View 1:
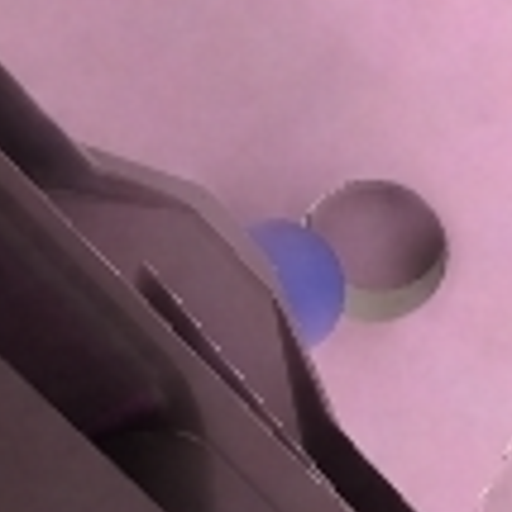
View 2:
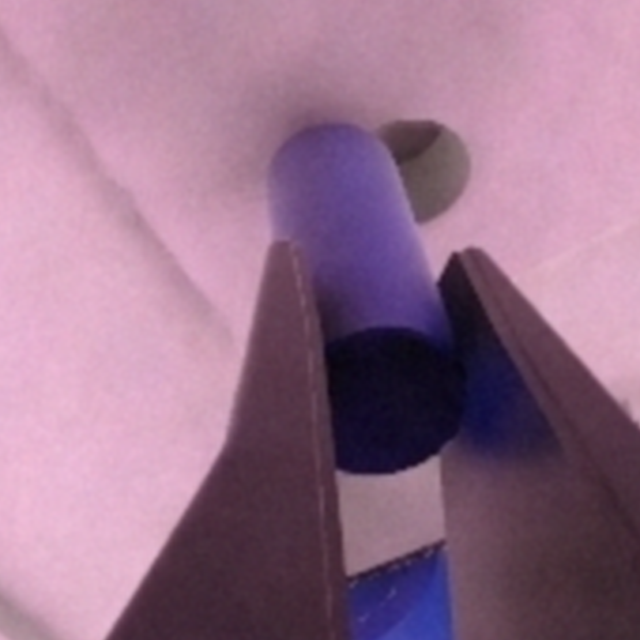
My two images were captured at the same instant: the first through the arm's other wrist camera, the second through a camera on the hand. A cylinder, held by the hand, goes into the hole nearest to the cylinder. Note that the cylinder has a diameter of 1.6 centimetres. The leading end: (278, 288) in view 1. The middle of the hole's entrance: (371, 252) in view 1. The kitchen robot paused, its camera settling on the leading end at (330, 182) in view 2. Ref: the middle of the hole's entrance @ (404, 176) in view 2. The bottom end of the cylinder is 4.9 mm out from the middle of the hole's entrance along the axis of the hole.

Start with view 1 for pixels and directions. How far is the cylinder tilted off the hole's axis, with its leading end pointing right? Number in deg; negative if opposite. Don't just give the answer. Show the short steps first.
Leading end at (278, 288)
10 mm back along its center line: (251, 297)
If it were straight, that would be at (267, 311)
The difference has a component of 16.3 px left
At about 9.23 px/mm, that's 16.3 / 9.23 = 1.8 mm
Its back end leans asin(1.8 / 10) = 10° that way, so its leading end points right
Final answer: 10
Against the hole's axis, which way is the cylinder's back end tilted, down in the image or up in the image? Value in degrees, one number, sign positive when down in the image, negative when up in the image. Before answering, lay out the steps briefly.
Leading end at (278, 288)
10 mm back along its center line: (251, 297)
If it were straight, that would be at (267, 311)
The difference has a component of 12.6 px up in the image
At about 8.85 px/mm, that's 12.6 / 8.85 = 1.4 mm
Its back end leans asin(1.4 / 10) = 8° that way, so its leading end points down in the image
Final answer: -8
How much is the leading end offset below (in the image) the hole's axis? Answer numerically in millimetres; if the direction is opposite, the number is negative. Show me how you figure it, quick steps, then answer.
Leading end at (278, 288), hole at (371, 252)
Gap along the axis ≈ 4.9 mm
Pushed straight in, it lands at (282, 277)
Its miss has a component of 29.4 px down in the image
Scale that way ≈ 8.29 px/mm
Offset = 29.4 / 8.29 = 3.5 mm
Final answer: 3.5
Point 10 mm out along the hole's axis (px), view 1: (366, 273)
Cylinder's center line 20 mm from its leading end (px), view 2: (348, 258)
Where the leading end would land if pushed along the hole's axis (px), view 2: (325, 158)
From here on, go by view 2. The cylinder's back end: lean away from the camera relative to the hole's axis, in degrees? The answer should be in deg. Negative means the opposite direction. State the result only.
-13
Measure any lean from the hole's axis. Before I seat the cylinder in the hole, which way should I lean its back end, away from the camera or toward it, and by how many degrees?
Away from the camera, by 13 degrees.
